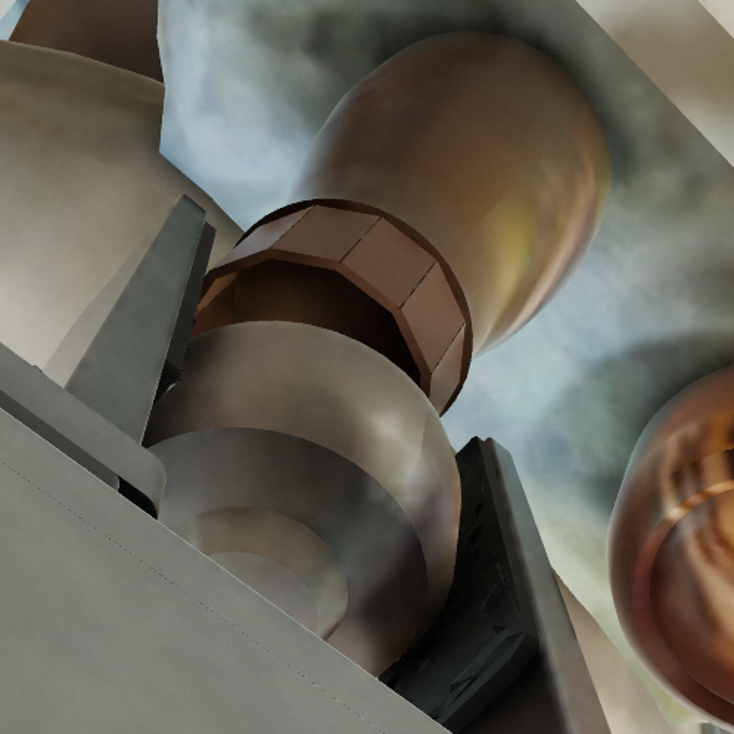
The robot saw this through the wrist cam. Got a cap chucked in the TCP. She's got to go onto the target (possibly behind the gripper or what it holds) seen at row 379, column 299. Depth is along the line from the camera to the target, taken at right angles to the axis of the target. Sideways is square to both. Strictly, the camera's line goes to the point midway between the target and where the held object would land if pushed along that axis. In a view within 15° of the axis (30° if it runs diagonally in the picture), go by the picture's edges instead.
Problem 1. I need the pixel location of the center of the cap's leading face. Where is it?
(285, 469)
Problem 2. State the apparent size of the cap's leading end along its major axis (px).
345
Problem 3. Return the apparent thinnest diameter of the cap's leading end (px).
281
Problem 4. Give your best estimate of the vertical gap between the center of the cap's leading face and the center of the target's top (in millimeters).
20.2
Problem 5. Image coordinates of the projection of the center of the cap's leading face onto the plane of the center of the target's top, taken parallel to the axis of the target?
(340, 396)
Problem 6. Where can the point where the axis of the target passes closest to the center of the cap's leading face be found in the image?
(240, 451)
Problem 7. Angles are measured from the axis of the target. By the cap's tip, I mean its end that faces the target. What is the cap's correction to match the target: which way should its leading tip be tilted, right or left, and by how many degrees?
Right, 12 degrees
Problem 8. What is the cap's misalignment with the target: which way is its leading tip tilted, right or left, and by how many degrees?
Left, 12 degrees
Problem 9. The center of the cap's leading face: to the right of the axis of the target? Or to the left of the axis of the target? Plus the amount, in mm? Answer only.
5.6 mm right
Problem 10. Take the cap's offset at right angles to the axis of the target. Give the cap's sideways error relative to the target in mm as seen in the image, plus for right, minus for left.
+5.6 mm
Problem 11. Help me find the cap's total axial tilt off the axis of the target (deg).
12
